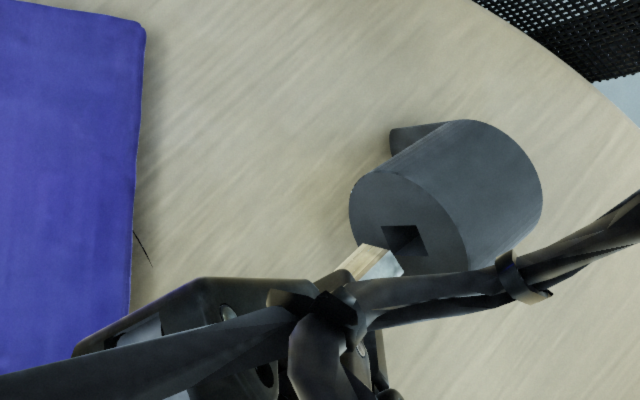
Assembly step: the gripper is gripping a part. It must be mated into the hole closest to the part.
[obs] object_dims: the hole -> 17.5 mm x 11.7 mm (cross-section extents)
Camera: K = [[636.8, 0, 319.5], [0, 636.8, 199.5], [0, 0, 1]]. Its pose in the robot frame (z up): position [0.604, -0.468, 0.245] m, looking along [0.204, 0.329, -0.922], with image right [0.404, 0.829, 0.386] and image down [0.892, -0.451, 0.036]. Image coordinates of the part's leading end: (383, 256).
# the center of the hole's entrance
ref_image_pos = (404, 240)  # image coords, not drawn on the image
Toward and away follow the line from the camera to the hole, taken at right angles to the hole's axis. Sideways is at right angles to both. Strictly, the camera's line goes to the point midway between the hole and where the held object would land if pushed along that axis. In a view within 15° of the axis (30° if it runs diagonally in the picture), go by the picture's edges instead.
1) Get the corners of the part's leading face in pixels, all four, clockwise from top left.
(363, 242), (391, 249), (405, 271), (376, 263)
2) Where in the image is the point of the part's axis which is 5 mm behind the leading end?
(373, 266)
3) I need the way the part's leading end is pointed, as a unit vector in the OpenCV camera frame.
[0.70, -0.62, 0.36]
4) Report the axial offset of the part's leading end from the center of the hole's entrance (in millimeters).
8.3
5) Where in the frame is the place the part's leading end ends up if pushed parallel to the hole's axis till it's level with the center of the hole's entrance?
(399, 244)
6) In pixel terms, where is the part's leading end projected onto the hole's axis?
(388, 252)
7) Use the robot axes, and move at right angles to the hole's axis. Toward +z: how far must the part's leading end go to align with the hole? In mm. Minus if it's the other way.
+3.0
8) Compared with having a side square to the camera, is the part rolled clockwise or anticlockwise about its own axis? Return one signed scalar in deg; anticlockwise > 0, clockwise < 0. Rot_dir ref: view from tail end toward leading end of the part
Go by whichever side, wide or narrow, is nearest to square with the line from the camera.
-31.9
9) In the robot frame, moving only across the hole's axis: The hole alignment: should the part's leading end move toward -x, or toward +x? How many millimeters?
1.4 mm -x
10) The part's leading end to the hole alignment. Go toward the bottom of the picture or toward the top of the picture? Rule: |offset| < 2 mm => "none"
none
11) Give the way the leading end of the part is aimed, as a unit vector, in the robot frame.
[-0.20, 0.98, -0.09]
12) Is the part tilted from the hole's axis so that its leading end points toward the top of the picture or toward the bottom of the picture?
Up
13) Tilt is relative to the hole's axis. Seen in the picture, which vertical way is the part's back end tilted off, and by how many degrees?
Down, 6.5°
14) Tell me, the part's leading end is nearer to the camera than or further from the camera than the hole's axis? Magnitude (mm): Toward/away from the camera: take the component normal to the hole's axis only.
3.4 mm further
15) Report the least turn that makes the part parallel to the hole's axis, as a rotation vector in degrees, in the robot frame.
[-10, -3, -11]
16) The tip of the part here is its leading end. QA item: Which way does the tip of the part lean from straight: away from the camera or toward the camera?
The tip leans 13.4° toward the camera.
